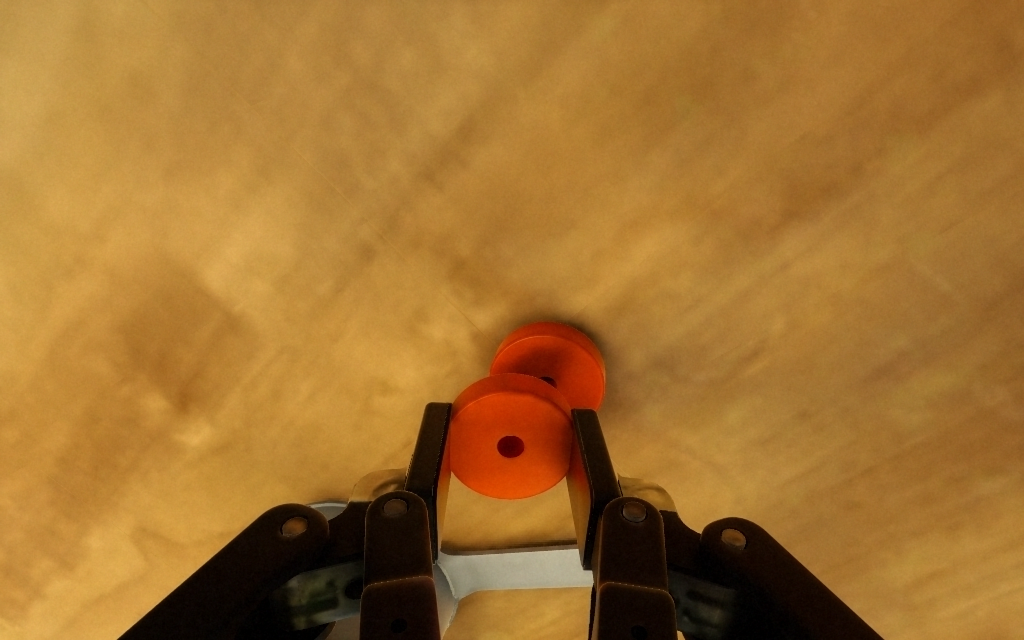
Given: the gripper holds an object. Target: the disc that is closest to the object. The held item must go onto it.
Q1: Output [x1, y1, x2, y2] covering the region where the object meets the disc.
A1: [340, 260, 670, 590]
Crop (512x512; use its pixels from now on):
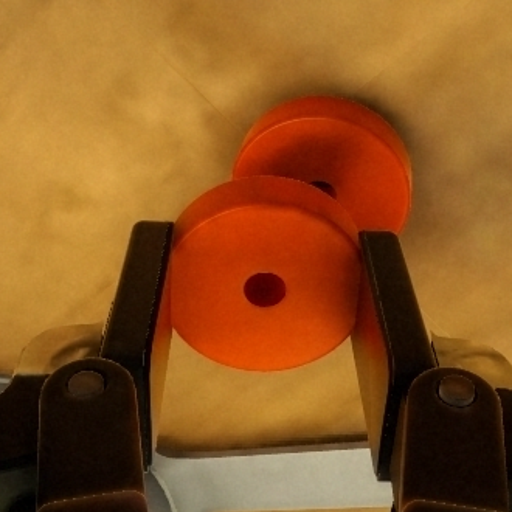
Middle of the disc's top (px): (319, 197)
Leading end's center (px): (264, 258)
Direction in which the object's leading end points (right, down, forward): [-0.01, -0.42, 0.91]
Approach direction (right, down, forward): [0.16, -0.42, 0.89]
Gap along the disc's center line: 1.9 cm
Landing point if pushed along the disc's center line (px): (279, 204)
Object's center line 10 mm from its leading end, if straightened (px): (254, 292)
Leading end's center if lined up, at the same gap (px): (307, 251)

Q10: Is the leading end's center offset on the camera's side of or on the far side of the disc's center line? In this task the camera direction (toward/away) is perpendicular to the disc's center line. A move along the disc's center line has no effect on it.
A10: Far side

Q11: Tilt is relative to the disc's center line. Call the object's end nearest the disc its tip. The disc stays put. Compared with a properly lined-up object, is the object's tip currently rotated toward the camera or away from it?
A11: The tip is rotated 2° away from the camera.

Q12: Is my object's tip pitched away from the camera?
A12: Yes.

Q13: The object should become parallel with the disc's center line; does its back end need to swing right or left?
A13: Left
